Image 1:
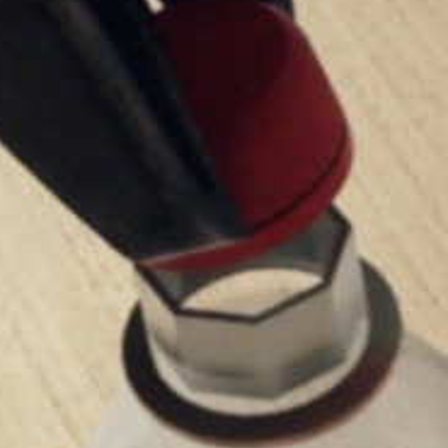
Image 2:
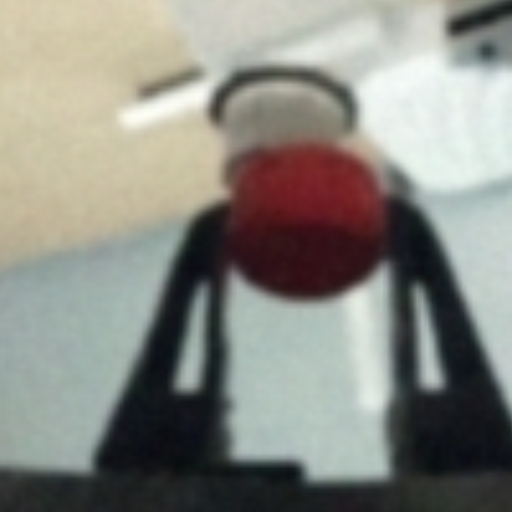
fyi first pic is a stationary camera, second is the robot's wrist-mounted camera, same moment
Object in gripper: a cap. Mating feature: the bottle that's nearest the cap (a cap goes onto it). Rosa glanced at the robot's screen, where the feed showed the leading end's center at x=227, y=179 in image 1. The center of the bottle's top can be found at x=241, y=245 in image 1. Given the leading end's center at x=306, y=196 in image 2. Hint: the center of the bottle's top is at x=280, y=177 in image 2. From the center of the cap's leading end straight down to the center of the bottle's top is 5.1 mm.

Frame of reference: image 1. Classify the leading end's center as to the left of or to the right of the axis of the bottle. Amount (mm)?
0.1 mm left

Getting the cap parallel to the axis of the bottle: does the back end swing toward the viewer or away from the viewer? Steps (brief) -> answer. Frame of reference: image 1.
Leading end at x=227, y=179
10 mm back along its center line: x=198, y=116
If it were straight, that would be at x=214, y=119
The difference has a component of 7.0 px away from the viewer
At about 6.05 px/mm, that's 7.0 / 6.05 = 1.2 mm
Its back end leans asin(1.2 / 10) = 7° that way, so its leading end points toward the viewer
=> toward

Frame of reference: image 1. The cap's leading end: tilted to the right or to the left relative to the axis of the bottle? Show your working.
Leading end at x=227, y=179
10 mm back along its center line: x=198, y=116
If it were straight, that would be at x=214, y=119
The difference has a component of 15.2 px to the left
At about 8.78 px/mm, that's 15.2 / 8.78 = 1.7 mm
Its back end leans asin(1.7 / 10) = 10° that way, so its leading end points to the right
=> right

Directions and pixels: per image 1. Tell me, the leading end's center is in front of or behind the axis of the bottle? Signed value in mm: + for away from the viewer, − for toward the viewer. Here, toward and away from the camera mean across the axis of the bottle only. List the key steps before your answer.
Image 1: leading end at x=227, y=179, bottle at x=241, y=245
Image 2: leading end at x=306, y=196, bottle at x=280, y=177
Let g be the gap along the axis, d the offset away from image 1's camera, and s the offset to the right in image 1
s ≈ -0.1 mm
In image 1 it looks 7.8 mm out along the axis: 0.7 g + 0.72 d = 7.8
In image 2 it looks 3.4 mm out along the axis: 0.87 g - 0.18 d + 0.46 s = 3.4
Solving: g = 5.2 mm, d = 5.8 mm
=> 5.8

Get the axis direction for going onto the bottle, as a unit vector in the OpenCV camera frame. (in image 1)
[0.23, 0.71, 0.67]

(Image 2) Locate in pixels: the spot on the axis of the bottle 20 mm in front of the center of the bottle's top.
x=274, y=266

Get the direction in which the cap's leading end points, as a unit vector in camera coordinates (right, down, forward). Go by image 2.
[0.03, -0.64, 0.77]

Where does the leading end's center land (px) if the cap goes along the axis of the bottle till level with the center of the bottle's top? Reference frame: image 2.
x=307, y=174

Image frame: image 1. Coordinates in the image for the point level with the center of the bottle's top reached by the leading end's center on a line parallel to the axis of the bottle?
x=233, y=209
